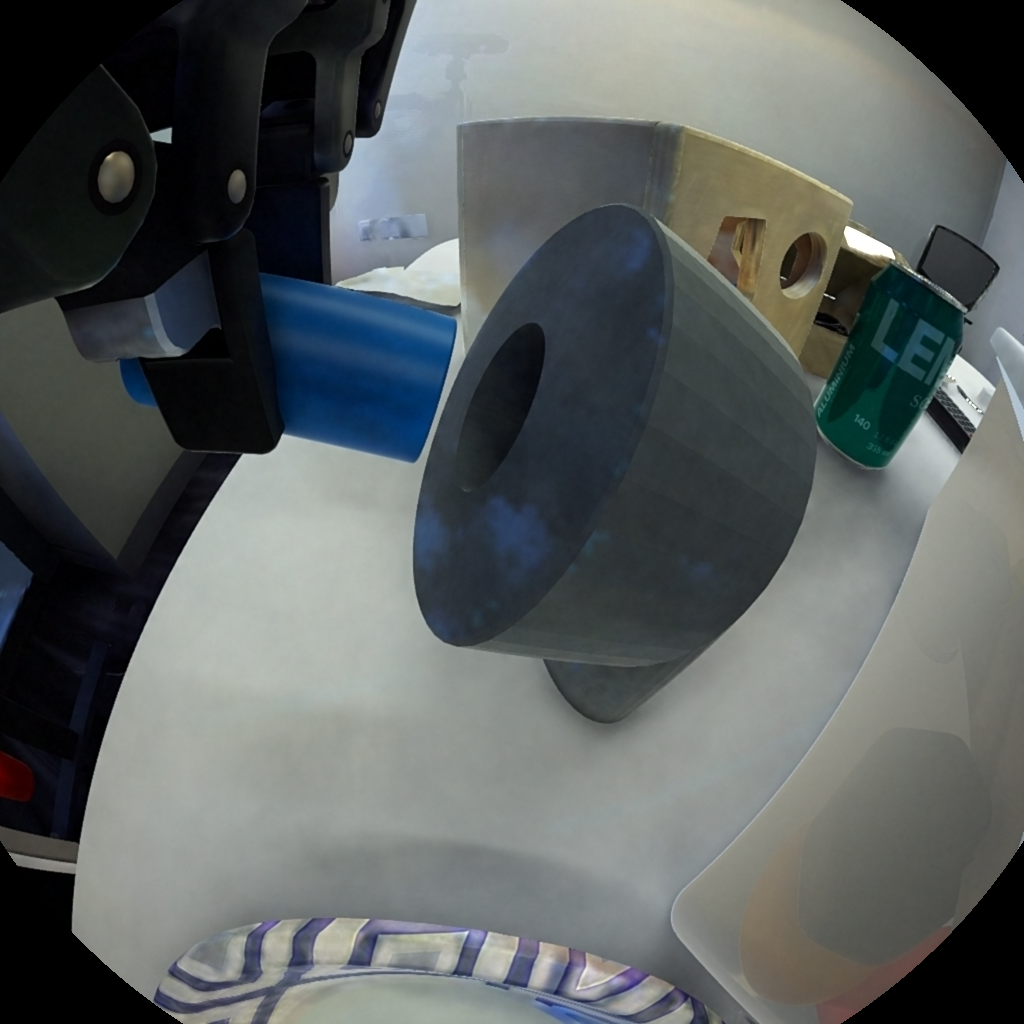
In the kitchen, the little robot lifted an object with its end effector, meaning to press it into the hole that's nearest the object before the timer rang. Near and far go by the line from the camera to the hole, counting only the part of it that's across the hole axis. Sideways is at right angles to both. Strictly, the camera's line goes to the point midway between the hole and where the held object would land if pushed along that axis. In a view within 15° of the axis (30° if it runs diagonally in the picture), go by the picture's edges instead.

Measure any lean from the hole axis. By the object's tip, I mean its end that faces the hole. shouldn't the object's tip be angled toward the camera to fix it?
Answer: no
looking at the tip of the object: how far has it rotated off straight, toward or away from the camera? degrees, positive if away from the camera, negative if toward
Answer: -4°
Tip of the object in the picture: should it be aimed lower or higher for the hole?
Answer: lower
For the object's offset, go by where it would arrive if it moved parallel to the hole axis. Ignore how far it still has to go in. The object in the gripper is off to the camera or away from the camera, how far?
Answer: Away from the camera, 4 mm.
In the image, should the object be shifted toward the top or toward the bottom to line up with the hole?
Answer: Toward the top
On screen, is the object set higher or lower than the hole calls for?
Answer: lower
